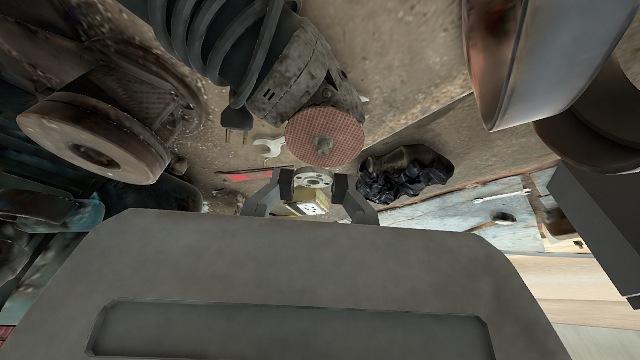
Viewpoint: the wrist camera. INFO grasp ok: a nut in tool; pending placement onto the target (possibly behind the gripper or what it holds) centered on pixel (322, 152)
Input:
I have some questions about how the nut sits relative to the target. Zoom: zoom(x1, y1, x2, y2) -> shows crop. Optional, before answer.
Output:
zoom(250, 110, 350, 210)
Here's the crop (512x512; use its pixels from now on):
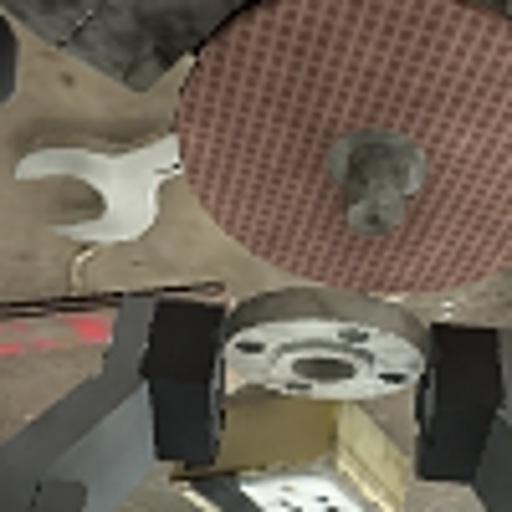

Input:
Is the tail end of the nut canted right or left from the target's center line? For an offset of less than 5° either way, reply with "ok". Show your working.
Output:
Leading end at x=326, y=332
10 mm back along its center line: x=321, y=394
If it were straight, that would be at x=318, y=388
The difference has a component of 3.8 px right
At about 6.9 px/mm, that's 3.8 / 6.9 = 0.6 mm
Its tail end leans asin(0.6 / 10) = 3° that way, so its leading end points left
Answer: ok

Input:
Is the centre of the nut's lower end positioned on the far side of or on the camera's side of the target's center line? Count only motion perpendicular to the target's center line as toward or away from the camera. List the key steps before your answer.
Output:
Leading end at x=326, y=332, target at x=371, y=218
Gap along the axis ≈ 14.8 mm
Pushed straight on, it lands at x=337, y=257
Its miss has a component of 43.0 px away from the camera
Scale that way ≈ 4.32 px/mm
Offset = 43.0 / 4.32 = 10.0 mm
Answer: far side

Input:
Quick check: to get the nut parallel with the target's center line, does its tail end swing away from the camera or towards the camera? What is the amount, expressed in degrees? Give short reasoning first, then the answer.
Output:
If it were straight, the nut would be seen about 54° from end-on
It's seen about 66° from end-on
Its tail end leans 66 - 54 = 12° away from the camera, so its leading end points towards the camera
Answer: towards, 12°

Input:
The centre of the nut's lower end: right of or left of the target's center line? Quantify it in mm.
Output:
left, 4.4 mm
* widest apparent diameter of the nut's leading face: 200 px
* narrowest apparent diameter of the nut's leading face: 82 px
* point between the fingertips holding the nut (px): x=326, y=335
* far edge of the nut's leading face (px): x=322, y=369
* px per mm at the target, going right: 6.7
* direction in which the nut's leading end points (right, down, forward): [0.06, -0.92, 0.39]
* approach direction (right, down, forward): [0.10, -0.82, 0.57]
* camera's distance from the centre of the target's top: 14.6 cm
